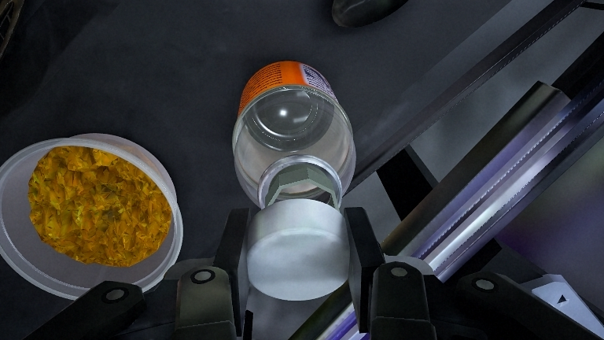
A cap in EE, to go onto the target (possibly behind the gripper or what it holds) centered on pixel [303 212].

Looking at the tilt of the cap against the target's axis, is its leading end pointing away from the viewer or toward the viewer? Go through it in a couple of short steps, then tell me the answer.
If it were straight, the cap would be seen about 33° from end-on
It's seen about 48° from end-on
Its rear end leans 48 - 33 = 15° away from the viewer, so its leading end points toward the viewer
Final answer: Toward
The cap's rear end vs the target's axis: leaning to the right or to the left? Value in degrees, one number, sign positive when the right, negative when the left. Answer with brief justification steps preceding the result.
Leading end at [297, 236]
10 mm back along its center line: [298, 260]
If it were straight, that would be at [299, 254]
The difference has a component of 1.1 px to the left
At about 3.19 px/mm, that's 1.1 / 3.19 = 0.3 mm
Its rear end leans asin(0.3 / 10) = 2° that way, so its leading end points to the right
Final answer: -2
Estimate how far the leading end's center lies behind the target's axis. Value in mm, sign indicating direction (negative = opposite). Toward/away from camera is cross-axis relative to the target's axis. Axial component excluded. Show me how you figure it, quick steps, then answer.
Leading end at [297, 236], target at [303, 212]
Gap along the axis ≈ 23.0 mm
Pushed straight on, it lands at [294, 203]
Its miss has a component of 10.5 px toward the viewer
Scale that way ≈ 2.31 px/mm
Offset = 10.5 / 2.31 = 4.5 mm
Final answer: -4.5
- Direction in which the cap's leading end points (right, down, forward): [-0.05, -0.63, 0.77]
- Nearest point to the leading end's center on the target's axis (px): [307, 246]
